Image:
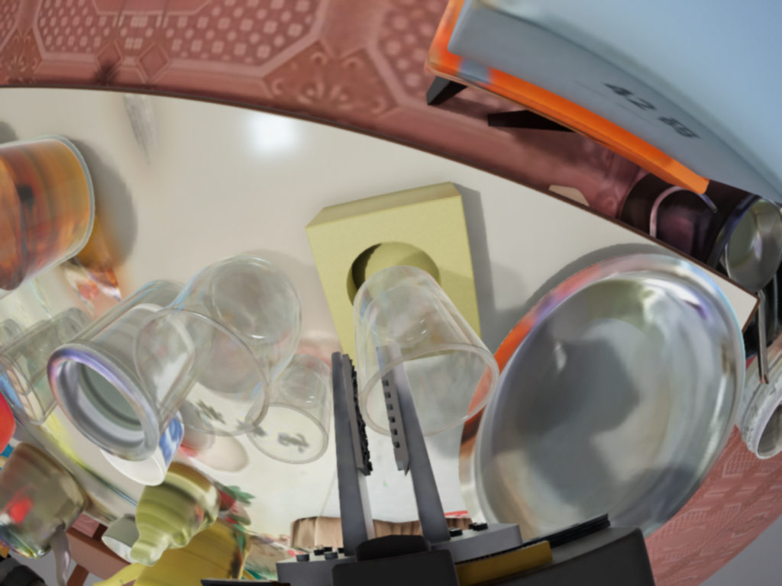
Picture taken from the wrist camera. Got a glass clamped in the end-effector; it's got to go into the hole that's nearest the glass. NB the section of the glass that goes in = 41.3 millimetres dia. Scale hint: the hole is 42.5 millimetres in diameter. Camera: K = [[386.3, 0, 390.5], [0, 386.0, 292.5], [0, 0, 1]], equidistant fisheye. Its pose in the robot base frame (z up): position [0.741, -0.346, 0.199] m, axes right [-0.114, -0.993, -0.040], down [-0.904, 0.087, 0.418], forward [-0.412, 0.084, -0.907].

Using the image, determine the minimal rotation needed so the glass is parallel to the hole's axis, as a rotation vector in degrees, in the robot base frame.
[-13, 13, 0]
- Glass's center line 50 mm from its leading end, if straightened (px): (392, 369)
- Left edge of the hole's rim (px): (346, 283)
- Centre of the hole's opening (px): (393, 287)
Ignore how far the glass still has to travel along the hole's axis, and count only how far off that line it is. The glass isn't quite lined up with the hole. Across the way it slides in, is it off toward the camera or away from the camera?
away
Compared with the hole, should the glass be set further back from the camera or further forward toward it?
Further forward
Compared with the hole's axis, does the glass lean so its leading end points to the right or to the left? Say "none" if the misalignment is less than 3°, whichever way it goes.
Left
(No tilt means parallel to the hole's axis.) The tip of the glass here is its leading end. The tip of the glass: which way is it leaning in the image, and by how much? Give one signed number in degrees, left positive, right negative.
15°
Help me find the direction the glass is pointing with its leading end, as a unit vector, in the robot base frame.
[0.22, 0.22, -0.95]
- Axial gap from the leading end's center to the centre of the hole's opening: 7 mm
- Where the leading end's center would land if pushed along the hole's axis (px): (396, 294)
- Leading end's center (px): (396, 301)
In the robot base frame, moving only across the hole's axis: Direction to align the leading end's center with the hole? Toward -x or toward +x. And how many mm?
+x, 4 mm
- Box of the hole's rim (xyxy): [346, 241, 441, 328]
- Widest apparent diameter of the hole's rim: 95 px
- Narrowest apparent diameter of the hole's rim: 86 px
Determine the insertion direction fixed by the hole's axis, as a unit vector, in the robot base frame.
[0.00, 0.00, -1.00]
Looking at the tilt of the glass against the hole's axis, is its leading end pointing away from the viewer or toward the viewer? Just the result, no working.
Toward
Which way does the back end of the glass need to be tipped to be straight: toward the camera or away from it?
The back end needs to be tipped toward the camera.
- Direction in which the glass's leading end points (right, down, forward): [-0.21, -0.58, 0.79]
